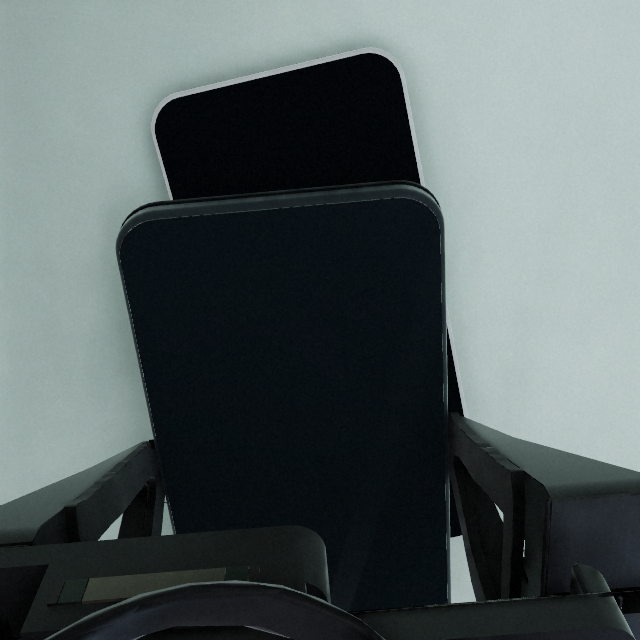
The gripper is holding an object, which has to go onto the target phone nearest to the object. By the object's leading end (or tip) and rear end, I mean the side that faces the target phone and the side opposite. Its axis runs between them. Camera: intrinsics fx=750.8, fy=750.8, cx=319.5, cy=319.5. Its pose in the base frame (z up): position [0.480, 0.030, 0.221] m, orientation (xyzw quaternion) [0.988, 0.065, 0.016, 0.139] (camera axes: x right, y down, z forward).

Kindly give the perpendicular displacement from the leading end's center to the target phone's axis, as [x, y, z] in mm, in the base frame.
[3.5, 31.0, 0.0]

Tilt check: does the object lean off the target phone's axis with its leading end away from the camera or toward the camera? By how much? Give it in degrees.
toward, 8°

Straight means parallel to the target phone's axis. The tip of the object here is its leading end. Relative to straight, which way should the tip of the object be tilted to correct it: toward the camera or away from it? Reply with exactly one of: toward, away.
away

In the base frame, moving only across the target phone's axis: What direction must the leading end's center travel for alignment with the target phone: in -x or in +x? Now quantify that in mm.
+x, 3.5 mm

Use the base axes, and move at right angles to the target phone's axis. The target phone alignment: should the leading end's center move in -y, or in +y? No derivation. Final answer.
+y

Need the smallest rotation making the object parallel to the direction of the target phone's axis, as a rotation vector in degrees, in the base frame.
[-7, -2, 0]

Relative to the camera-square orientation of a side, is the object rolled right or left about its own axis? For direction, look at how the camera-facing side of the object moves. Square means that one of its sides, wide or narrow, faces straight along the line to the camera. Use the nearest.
left

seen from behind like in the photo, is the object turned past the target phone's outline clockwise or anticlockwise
clockwise

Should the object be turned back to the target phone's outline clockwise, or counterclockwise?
counterclockwise

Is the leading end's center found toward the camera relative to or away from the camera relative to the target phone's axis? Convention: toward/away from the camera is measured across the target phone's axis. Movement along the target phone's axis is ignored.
away

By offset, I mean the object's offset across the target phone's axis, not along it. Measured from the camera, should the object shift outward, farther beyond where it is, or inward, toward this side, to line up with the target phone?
Inward
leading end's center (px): [304, 452]
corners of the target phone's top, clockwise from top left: [144, 103], [396, 43], [486, 531], [276, 574]
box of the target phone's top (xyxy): [144, 43, 486, 574]
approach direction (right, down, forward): [-0.01, -0.28, 0.96]
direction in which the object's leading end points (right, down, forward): [-0.03, -0.40, 0.91]
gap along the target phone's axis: 14.1 mm
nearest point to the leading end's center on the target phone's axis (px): [331, 351]
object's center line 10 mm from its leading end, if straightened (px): [304, 468]
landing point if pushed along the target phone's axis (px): [305, 431]
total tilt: 8°
